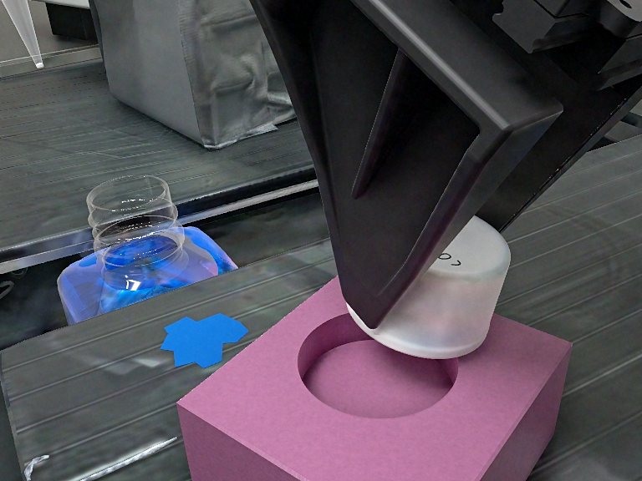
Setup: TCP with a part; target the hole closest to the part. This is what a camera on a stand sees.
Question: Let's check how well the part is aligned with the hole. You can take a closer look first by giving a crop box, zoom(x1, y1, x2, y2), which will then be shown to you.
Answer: zoom(260, 121, 620, 481)
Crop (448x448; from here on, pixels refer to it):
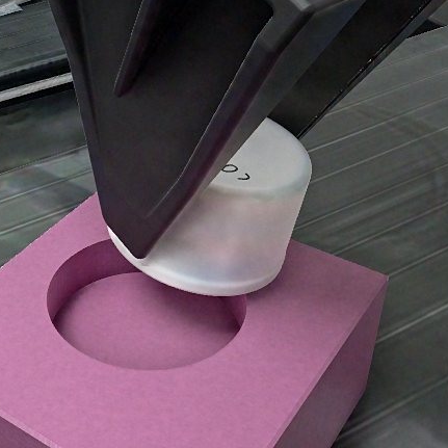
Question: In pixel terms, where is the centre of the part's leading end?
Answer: (194, 235)
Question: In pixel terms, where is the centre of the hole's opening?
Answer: (145, 295)
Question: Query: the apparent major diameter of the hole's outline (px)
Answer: 200 px
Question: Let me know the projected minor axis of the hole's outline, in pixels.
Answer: 135 px
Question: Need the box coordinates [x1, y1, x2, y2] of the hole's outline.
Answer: [46, 235, 246, 369]
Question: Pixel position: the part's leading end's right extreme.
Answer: (282, 253)
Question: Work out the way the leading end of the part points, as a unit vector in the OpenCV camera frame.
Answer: [-0.17, 0.83, 0.53]
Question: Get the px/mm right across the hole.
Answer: 4.7
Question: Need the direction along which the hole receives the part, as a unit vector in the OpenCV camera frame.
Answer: [0.03, 0.85, 0.53]
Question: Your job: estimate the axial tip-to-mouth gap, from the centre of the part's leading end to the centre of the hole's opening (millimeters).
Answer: 4.8 mm
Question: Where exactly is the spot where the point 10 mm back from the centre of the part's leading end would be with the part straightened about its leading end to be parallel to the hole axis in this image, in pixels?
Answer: (196, 199)
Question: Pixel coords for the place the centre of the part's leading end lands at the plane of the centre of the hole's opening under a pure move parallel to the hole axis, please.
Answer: (193, 251)
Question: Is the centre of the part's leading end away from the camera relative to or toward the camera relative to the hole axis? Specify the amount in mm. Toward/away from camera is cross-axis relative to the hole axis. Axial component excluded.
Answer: Away, 15.8 mm
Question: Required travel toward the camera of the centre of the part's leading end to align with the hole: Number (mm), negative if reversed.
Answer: 15.8
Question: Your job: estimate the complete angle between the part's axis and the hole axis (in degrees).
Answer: 11°
